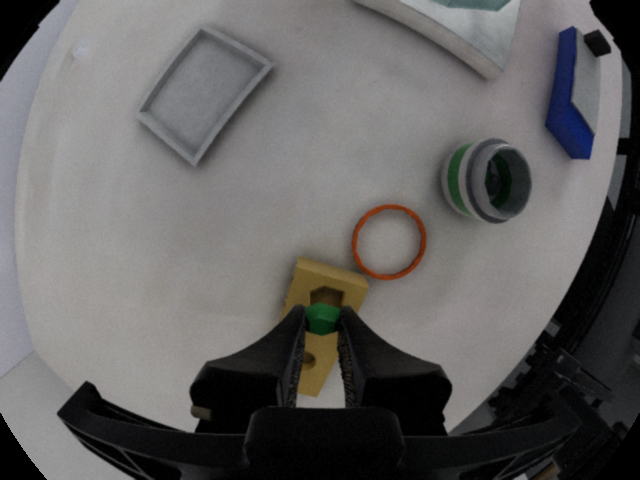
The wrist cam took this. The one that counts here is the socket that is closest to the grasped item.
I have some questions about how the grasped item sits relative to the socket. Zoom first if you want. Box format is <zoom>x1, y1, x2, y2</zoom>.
<zoom>260, 230, 370, 340</zoom>
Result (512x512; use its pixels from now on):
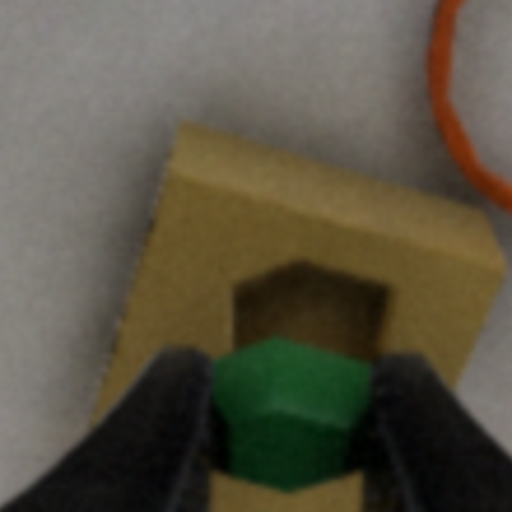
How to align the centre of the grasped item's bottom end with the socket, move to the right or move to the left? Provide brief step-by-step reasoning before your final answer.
Leading end at [286, 390], socket at [307, 331]
Gap along the axis ≈ 25.2 mm
Pushed straight in, it lands at [286, 293]
Its miss has a component of 20.4 px to the left
Scale that way ≈ 7.57 px/mm
Offset = 20.4 / 7.57 = 2.7 mm
=> right
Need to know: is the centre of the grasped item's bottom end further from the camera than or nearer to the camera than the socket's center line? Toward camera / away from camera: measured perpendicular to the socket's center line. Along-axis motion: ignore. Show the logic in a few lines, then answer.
Leading end at [286, 390], socket at [307, 331]
Gap along the axis ≈ 25.2 mm
Pushed straight in, it lands at [286, 293]
Its miss has a component of 38.8 px nearer to the camera
Scale that way ≈ 6.69 px/mm
Offset = 38.8 / 6.69 = 5.8 mm
=> nearer
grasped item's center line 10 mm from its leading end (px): [285, 437]
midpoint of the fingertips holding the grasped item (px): [289, 424]
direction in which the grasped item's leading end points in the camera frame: [0.01, -0.22, 0.97]
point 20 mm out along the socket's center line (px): [310, 409]
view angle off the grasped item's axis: 30 deg
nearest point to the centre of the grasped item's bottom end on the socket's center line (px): [311, 433]
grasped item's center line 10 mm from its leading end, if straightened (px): [286, 439]
